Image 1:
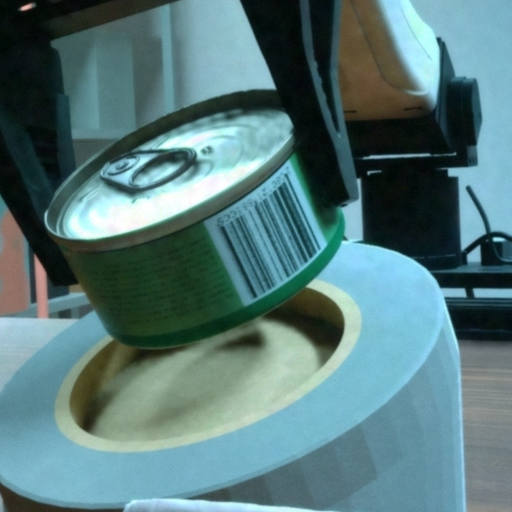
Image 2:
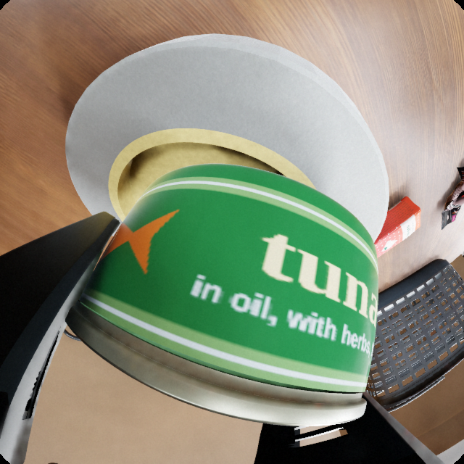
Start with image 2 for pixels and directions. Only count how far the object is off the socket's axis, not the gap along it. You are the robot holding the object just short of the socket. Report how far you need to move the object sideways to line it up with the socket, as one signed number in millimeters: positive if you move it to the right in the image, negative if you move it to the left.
-15.9 mm
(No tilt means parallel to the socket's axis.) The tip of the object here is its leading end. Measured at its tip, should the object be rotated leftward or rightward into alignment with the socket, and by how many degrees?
Leftward, 6.0°
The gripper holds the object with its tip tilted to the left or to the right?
The tip is tilted to the right.
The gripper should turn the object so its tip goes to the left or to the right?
So the tip goes to the left.
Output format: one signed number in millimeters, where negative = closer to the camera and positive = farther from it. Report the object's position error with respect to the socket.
-12.4
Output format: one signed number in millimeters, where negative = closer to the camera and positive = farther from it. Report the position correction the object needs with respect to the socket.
12.4
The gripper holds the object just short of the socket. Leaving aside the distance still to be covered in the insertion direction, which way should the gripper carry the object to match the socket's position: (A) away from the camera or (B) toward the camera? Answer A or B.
A
